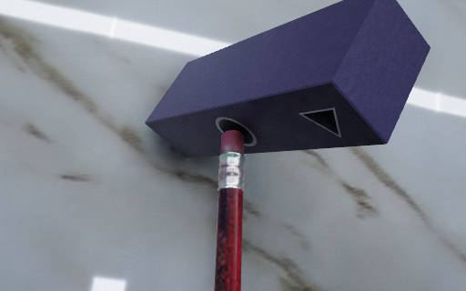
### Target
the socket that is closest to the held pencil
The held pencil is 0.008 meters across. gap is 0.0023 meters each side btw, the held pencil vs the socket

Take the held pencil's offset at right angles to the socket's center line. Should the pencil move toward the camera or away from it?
away
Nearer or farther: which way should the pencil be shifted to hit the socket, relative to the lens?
Farther
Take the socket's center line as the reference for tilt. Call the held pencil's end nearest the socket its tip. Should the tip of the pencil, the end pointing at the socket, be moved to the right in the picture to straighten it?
Yes
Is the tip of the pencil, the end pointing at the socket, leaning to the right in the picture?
No
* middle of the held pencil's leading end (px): (232, 134)
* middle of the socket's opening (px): (235, 132)
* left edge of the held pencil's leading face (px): (221, 132)
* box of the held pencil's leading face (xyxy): [221, 128, 244, 138]
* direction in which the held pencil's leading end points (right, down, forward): [0.03, -0.91, 0.42]
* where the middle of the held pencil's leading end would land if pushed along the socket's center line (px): (236, 129)
